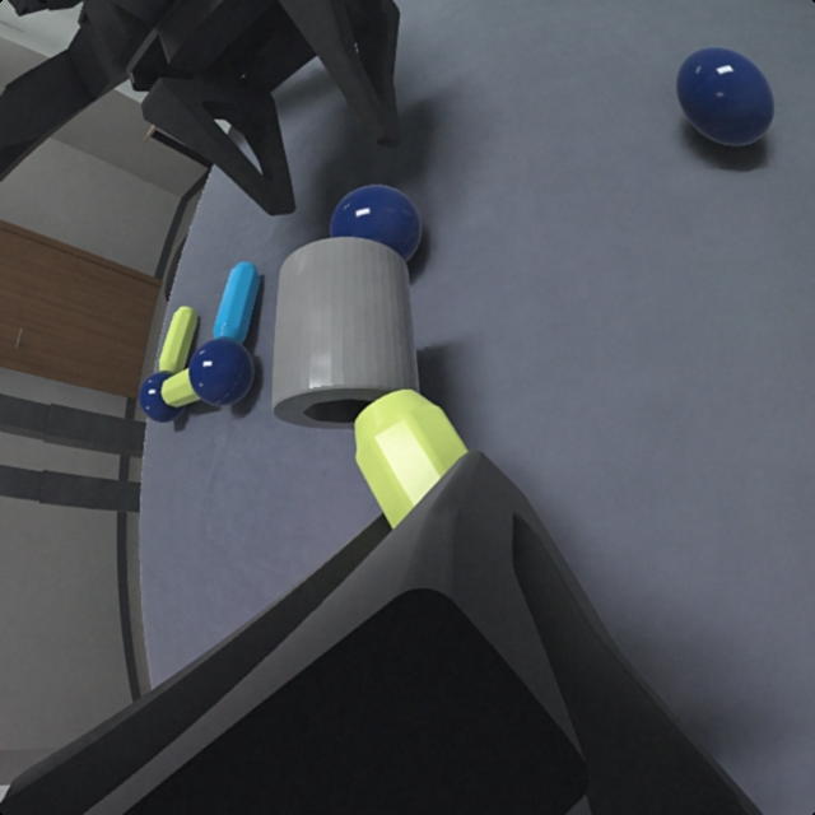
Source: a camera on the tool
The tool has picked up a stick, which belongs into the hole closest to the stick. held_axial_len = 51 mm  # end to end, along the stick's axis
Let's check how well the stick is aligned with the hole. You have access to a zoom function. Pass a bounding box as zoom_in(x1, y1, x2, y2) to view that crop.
zoom_in(240, 210, 610, 580)
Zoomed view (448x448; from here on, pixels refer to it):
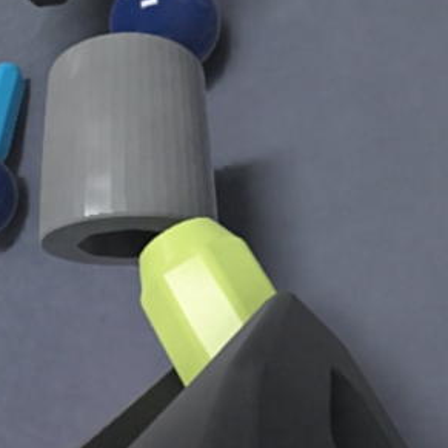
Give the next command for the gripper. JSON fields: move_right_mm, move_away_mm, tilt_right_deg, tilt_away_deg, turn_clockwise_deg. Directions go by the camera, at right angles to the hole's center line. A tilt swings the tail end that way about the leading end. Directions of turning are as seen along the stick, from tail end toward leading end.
{"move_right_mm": -8.3, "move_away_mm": 13.7, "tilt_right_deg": -24, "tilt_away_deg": 10, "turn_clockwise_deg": 0}
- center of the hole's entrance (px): (129, 245)
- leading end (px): (176, 242)
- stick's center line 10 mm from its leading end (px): (207, 295)
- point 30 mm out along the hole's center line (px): (137, 406)
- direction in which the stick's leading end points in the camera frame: [-0.48, -0.80, 0.36]
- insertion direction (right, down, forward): [-0.08, -0.96, 0.27]
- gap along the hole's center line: 3.9 mm
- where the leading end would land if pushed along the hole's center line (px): (175, 219)
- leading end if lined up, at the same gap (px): (130, 265)
